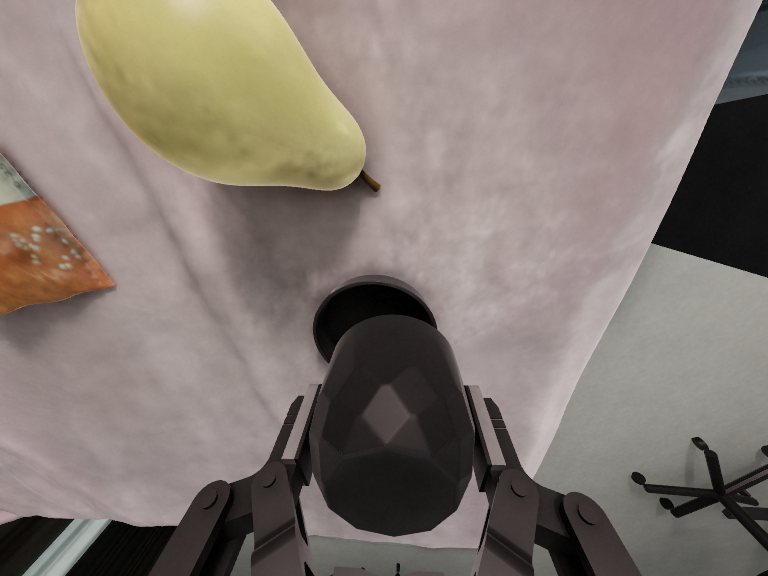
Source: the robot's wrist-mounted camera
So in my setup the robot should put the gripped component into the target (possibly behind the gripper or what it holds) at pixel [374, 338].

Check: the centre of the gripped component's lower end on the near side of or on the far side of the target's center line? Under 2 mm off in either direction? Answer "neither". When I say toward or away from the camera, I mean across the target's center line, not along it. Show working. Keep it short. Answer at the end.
Leading end at x=393, y=370, target at x=374, y=338
Gap along the axis ≈ 18.6 mm
Pushed straight in, it lands at x=393, y=349
Its miss has a component of 9.9 px to the far side
Scale that way ≈ 1.19 px/mm
Offset = 9.9 / 1.19 = 8.3 mm
Final answer: Far side
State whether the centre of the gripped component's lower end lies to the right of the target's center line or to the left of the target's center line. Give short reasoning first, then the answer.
Leading end at x=393, y=370, target at x=374, y=338
Gap along the axis ≈ 18.6 mm
Pushed straight in, it lands at x=393, y=349
Its miss has a component of 20.3 px right
Scale that way ≈ 1.49 px/mm
Offset = 20.3 / 1.49 = 13.6 mm
Final answer: Right
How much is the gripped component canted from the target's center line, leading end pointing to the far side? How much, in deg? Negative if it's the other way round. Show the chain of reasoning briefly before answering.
Leading end at x=393, y=370
50 mm back along its center line: x=391, y=449
If it were straight, that would be at x=390, y=457
The difference has a component of 7.0 px to the near side
At about 1.43 px/mm, that's 7.0 / 1.43 = 4.9 mm
Its tail end leans asin(4.9 / 50) = 6° that way, so its leading end points to the far side
Final answer: 6
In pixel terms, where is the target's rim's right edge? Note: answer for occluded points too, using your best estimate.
x=433, y=343
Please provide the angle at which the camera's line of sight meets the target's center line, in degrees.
38
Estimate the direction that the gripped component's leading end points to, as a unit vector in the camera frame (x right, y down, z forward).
[0.05, -0.35, 0.94]
